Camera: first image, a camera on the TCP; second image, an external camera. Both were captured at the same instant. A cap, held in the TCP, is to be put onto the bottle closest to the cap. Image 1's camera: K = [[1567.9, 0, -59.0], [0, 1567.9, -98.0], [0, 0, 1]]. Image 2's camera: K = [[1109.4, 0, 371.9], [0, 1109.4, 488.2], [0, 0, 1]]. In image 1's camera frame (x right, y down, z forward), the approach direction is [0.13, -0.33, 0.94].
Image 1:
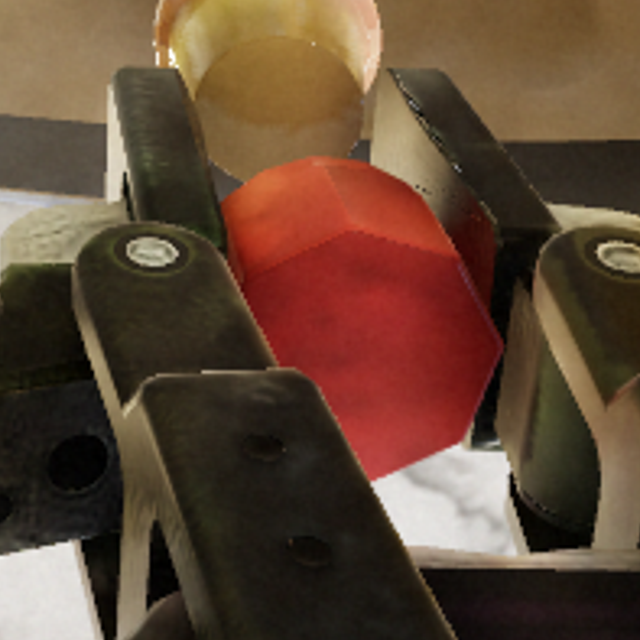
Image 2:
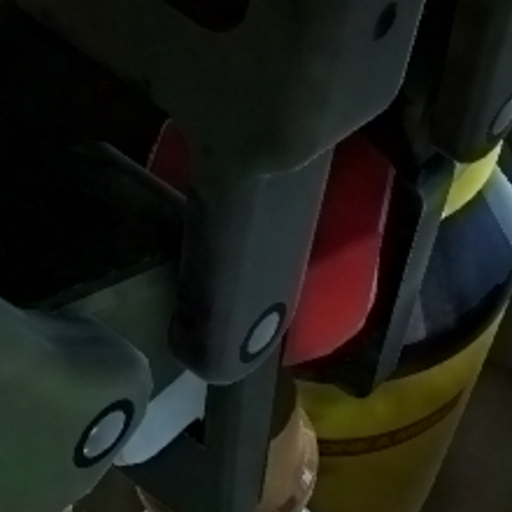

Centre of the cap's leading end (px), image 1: x=319, y=275
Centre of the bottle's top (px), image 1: x=278, y=114
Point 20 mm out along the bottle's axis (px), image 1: x=292, y=209
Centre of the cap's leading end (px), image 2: x=263, y=279
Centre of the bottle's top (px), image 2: x=225, y=390
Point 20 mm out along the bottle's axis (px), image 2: x=224, y=303
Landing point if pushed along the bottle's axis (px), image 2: x=258, y=394
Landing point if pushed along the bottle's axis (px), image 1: x=297, y=144
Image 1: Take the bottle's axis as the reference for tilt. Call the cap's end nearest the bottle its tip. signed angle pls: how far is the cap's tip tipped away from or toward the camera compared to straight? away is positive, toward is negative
+3°
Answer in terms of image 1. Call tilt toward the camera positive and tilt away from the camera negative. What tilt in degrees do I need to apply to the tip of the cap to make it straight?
+3°
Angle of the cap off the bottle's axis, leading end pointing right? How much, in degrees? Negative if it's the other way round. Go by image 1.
-8
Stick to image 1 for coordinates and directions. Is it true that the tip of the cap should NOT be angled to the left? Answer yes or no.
yes
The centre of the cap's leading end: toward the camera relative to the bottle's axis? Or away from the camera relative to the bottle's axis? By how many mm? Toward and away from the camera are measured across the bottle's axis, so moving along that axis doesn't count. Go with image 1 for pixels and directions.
3.9 mm away
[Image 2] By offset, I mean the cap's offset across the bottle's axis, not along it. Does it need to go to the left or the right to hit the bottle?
left
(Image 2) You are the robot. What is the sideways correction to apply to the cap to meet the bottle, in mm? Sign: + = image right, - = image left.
-4.1 mm
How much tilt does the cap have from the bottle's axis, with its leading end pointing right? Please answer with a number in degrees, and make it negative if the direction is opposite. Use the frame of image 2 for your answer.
-1
